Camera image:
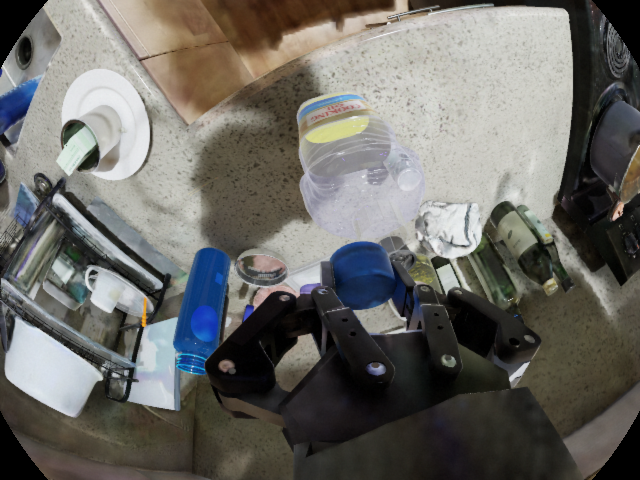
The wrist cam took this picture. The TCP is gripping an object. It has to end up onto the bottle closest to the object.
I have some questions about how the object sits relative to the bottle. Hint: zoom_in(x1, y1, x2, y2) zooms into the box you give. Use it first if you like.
zoom_in(250, 180, 420, 350)
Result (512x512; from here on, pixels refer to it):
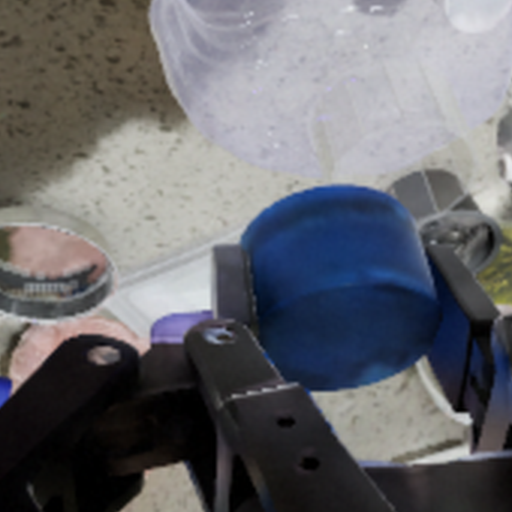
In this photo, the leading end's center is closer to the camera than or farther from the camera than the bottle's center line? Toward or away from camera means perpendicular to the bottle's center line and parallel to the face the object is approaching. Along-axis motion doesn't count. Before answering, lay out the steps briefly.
Leading end at [326, 245], bottle at [404, 180]
Gap along the axis ≈ 7.0 mm
Pushed straight on, it lands at [321, 222]
Its miss has a component of 17.9 px farther from the camera
Scale that way ≈ 2.82 px/mm
Offset = 17.9 / 2.82 = 6.3 mm
Final answer: farther
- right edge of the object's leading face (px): [415, 222]
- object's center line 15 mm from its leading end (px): [336, 299]
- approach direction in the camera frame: [-0.07, -0.72, 0.69]
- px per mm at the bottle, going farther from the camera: 2.9
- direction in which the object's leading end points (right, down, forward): [-0.05, -0.71, 0.70]
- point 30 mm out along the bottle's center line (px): [440, 287]
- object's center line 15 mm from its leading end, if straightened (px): [338, 299]
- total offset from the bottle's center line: 22.1 mm
